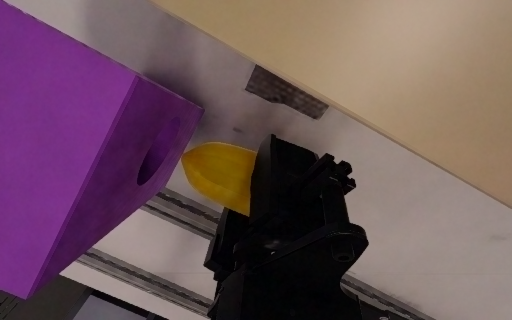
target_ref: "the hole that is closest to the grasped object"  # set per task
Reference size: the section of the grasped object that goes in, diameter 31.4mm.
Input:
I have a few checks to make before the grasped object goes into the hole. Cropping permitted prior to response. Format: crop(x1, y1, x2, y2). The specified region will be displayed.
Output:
crop(70, 20, 270, 220)
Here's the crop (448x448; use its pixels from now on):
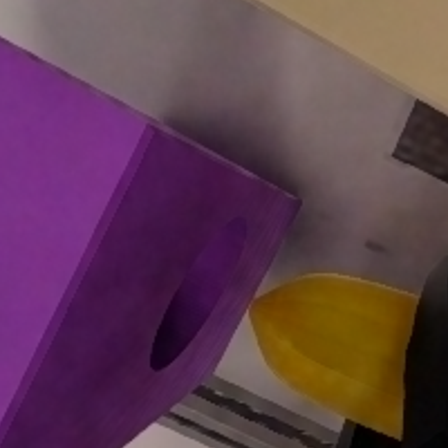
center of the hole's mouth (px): (202, 293)
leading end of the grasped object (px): (249, 306)
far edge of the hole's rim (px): (218, 300)
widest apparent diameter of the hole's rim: 177 px
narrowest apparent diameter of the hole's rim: 41 px
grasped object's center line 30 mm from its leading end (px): (380, 355)
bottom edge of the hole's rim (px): (157, 371)
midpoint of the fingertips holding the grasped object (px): (443, 339)
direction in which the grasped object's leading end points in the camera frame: [-0.88, -0.36, -0.32]
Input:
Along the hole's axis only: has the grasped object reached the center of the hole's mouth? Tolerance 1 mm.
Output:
no
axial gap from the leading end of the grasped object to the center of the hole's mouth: 0.87 cm
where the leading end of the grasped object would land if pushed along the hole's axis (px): (210, 286)
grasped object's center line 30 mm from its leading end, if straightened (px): (377, 373)
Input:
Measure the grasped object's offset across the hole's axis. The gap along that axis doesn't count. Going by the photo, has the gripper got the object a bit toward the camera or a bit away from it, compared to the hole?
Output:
A bit away from the camera, 3.1 mm.
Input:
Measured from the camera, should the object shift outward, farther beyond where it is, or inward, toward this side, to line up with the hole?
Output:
Inward
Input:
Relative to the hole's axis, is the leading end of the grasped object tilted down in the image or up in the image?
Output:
down
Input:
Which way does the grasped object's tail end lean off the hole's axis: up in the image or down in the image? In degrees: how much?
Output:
up, 7°
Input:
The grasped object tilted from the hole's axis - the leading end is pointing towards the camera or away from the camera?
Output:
towards
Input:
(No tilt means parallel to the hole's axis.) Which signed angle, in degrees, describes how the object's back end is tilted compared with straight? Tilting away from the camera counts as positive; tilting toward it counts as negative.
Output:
+10°
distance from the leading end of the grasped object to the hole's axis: 0.36 cm
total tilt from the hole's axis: 13°
